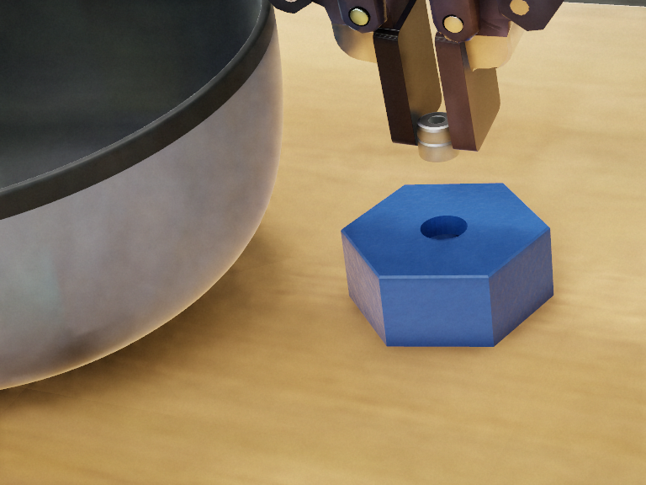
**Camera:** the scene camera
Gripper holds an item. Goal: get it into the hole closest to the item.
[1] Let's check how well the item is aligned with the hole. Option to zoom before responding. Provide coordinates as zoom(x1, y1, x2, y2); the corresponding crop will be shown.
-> zoom(350, 40, 560, 250)
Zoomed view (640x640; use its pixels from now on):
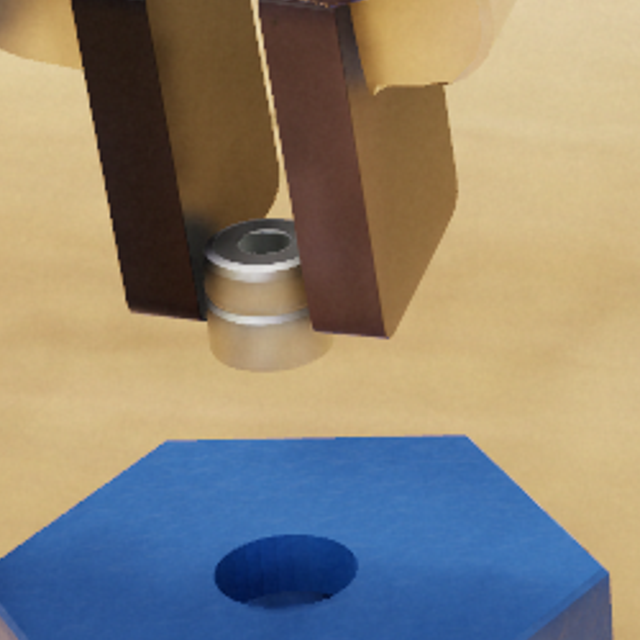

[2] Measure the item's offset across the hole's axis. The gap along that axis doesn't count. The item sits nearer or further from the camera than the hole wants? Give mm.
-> Nearer, 3.3 mm.

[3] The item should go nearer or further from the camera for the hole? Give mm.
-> Further, 3.3 mm.

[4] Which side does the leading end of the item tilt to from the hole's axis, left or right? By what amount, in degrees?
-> Left, 0.8°

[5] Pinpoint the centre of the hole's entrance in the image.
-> x=285, y=570

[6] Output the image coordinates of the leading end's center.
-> x=272, y=344

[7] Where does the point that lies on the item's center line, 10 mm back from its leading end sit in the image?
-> x=264, y=243

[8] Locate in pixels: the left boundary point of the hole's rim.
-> x=213, y=577

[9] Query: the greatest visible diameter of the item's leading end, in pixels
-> 125 px

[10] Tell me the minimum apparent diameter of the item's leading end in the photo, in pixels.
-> 57 px

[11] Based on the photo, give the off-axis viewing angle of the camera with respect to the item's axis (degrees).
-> 62.8°

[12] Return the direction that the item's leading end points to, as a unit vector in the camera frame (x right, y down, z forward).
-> [0.10, 0.86, 0.50]

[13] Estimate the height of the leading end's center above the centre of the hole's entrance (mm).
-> 25.0 mm
